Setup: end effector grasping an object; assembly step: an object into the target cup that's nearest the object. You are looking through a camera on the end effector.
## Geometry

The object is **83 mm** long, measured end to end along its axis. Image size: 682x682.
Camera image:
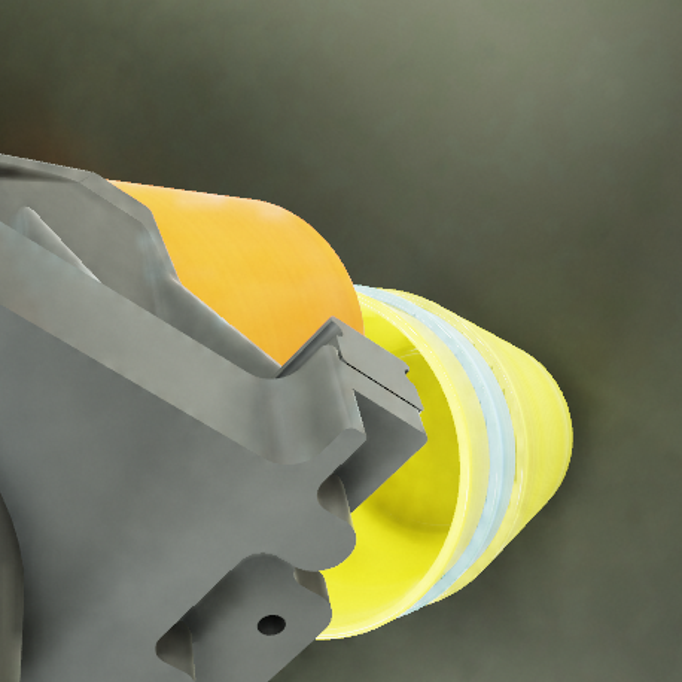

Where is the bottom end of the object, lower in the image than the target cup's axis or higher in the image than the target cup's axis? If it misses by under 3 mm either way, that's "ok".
Higher

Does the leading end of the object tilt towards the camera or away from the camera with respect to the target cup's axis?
Towards

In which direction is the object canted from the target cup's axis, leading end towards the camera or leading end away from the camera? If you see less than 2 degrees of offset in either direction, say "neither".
Towards

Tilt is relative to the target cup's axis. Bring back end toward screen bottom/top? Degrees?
Toward screen top, 9°

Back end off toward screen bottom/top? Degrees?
Toward screen bottom, 9°

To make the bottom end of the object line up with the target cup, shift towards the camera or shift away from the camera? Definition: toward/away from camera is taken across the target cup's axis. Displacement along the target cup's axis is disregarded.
Away

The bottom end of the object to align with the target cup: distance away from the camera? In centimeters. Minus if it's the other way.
0.40
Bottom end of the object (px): x=250, y=331
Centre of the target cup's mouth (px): x=301, y=458
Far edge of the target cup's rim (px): x=161, y=461
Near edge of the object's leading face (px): x=367, y=323
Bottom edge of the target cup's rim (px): x=312, y=630
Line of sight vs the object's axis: 35 degrees
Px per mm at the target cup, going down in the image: 4.6
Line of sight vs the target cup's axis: 27 degrees
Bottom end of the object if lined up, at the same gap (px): x=241, y=466
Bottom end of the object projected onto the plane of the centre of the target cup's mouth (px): x=309, y=333
